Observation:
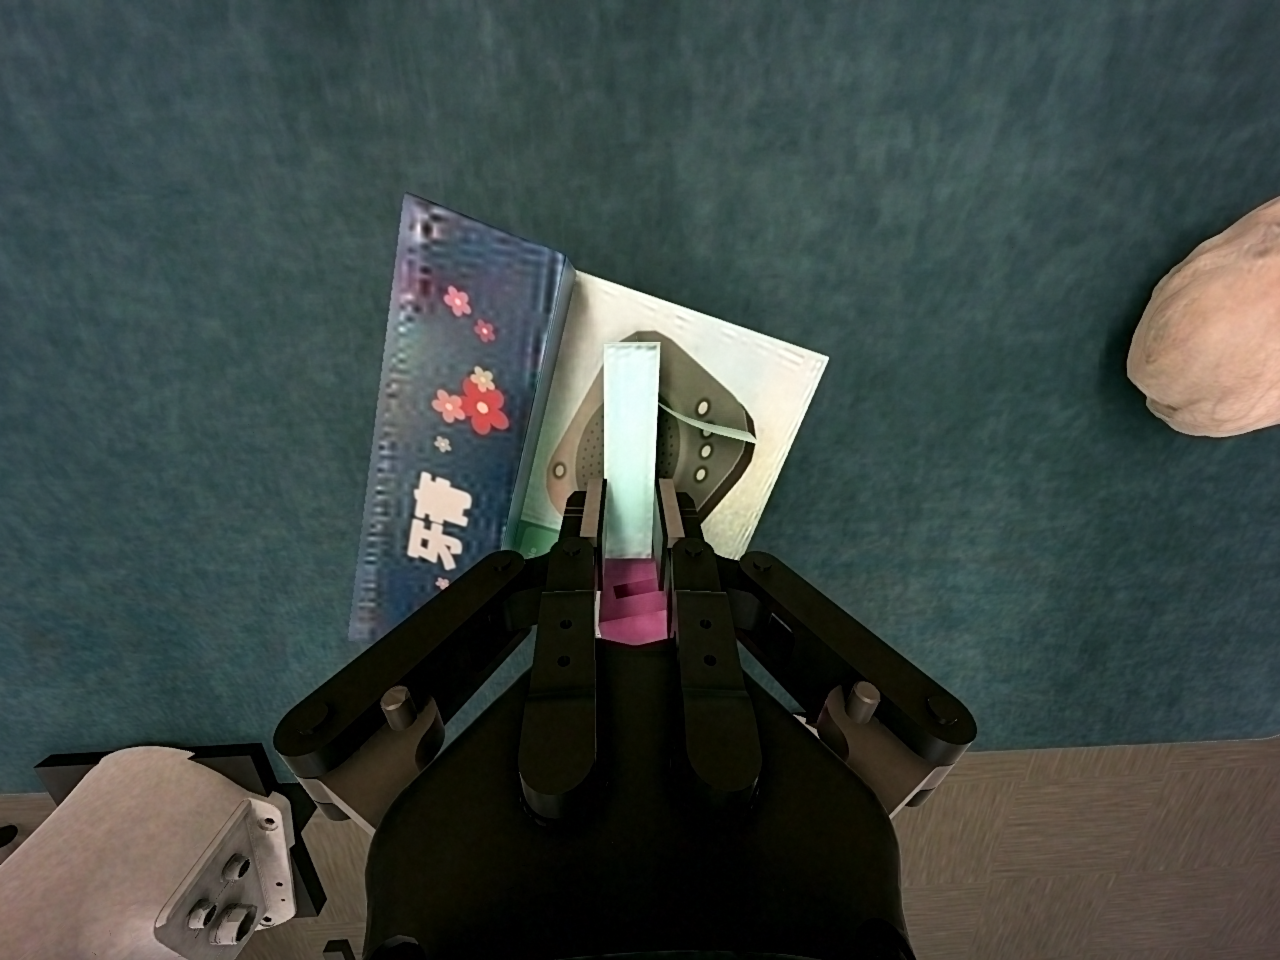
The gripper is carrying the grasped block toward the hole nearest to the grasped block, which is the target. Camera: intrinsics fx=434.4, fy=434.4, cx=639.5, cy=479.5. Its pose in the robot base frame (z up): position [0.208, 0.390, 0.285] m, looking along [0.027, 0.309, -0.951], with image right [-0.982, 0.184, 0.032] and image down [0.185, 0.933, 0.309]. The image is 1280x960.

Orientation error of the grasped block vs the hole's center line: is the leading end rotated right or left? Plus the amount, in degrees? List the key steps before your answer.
Leading end at (628, 555)
50 mm back along its center line: (629, 430)
If it were straight, that would be at (601, 431)
The difference has a component of 28.0 px right
At about 2.81 px/mm, that's 28.0 / 2.81 = 10.0 mm
Its tail end leans asin(10.0 / 50) = 12° that way, so its leading end points left
Answer: 12° left

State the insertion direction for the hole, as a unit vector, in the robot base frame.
[0.00, 1.00, 0.00]

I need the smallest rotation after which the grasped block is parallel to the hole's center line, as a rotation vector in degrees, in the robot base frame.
[1, 0, 12]

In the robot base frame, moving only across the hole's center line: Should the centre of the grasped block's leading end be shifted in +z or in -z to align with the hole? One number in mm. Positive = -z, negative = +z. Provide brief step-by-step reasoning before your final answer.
Move right ≈ 1.5 mm, along [-1.00, 0.00, -0.09]
Move away from the camera ≈ -15.3 mm, along [0.09, 0.00, -1.00]
z: 1.5 × -0.09 + -15.3 × -1.0 = 15.2 mm
Answer: -15.2

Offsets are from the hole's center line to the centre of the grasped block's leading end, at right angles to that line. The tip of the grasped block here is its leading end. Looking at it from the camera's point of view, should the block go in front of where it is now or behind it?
front

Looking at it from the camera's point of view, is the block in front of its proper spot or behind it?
behind

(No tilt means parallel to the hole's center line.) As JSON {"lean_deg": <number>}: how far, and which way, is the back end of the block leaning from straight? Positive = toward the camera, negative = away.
{"lean_deg": 2}

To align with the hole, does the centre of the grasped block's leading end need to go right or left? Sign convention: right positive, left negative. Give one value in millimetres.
1.5

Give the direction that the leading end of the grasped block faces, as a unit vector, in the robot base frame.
[0.20, 0.98, -0.02]
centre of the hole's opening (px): (639, 587)
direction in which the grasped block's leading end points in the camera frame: [-0.02, 0.94, 0.33]
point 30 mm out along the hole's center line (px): (623, 512)
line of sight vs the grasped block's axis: 61°
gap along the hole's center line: 5.9 mm
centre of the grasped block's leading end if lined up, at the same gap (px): (636, 573)
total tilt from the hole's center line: 12°
